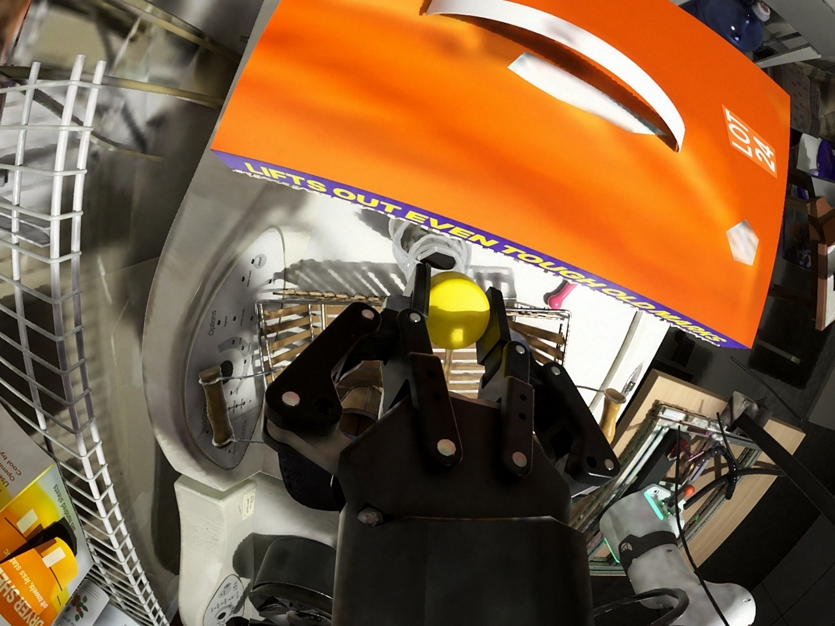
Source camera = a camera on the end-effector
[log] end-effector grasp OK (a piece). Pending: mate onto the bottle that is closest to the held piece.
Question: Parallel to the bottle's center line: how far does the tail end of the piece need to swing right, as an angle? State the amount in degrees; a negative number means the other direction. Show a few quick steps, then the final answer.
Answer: Leading end at [449, 305]
10 mm back along its center line: [453, 311]
If it were straight, that would be at [450, 312]
The difference has a component of 2.9 px right
At about 2.09 px/mm, that's 2.9 / 2.09 = 1.4 mm
Its tail end leans asin(1.4 / 10) = 8° that way, so its leading end points left
=> -8
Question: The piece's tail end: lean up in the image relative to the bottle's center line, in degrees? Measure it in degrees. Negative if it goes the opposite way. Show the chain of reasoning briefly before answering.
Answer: Leading end at [449, 305]
10 mm back along its center line: [453, 311]
If it were straight, that would be at [450, 312]
The difference has a component of 0.2 px up in the image
At about 1.99 px/mm, that's 0.2 / 1.99 = 0.1 mm
Its tail end leans asin(0.1 / 10) = 1° that way, so its leading end points down in the image
=> 1
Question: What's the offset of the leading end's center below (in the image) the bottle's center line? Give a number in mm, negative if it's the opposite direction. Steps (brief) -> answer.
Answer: Leading end at [449, 305], bottle at [438, 275]
Gap along the axis ≈ 31.7 mm
Pushed straight on, it lands at [446, 289]
Its miss has a component of 14.6 px down in the image
Scale that way ≈ 1.68 px/mm
Offset = 14.6 / 1.68 = 8.7 mm
=> 8.7
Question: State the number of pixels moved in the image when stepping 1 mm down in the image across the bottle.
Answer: 1.7
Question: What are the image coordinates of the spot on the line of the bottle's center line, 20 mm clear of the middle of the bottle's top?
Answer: [439, 283]
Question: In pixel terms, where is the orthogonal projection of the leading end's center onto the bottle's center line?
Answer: [439, 289]
